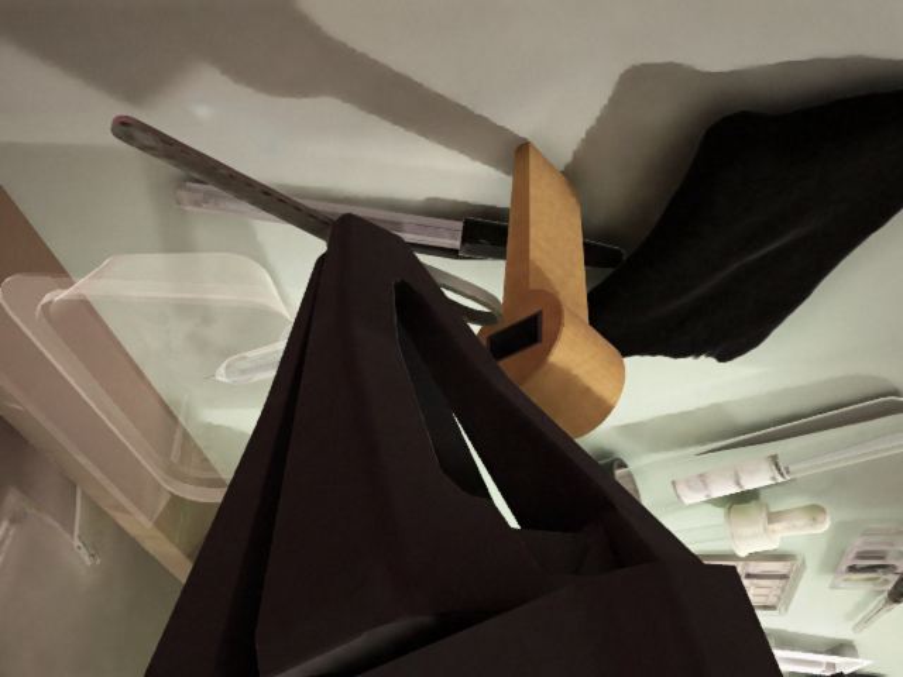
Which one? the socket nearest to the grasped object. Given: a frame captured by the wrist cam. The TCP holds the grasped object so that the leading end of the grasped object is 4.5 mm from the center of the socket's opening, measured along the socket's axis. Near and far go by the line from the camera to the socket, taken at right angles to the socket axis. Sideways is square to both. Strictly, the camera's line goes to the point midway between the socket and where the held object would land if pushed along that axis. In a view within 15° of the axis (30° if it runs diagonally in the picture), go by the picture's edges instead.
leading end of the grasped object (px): (497, 317)
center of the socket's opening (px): (513, 339)
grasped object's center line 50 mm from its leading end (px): (303, 221)
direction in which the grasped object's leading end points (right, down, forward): [0.69, 0.31, 0.66]
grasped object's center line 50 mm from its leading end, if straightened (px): (314, 170)
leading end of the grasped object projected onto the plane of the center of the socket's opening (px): (511, 328)
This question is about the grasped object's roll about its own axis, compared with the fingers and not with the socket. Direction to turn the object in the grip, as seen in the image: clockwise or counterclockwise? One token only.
counterclockwise
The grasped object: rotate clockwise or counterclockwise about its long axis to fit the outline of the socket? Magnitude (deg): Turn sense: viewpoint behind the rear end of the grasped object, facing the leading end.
counterclockwise, 2.1°
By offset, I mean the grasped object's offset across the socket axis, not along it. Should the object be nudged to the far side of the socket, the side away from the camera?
No
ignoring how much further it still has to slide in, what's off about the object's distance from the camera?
it's too far
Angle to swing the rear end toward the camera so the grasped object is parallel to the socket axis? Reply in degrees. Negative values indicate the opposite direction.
-9.7
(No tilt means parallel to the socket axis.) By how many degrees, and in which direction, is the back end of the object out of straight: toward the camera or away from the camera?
9.7°, toward the camera
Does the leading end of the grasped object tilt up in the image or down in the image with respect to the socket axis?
up
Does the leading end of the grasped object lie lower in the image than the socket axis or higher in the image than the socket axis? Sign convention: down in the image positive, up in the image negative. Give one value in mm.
-1.4
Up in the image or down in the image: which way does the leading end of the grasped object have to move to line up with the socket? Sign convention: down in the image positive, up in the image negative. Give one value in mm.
1.4
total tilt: 13.2°
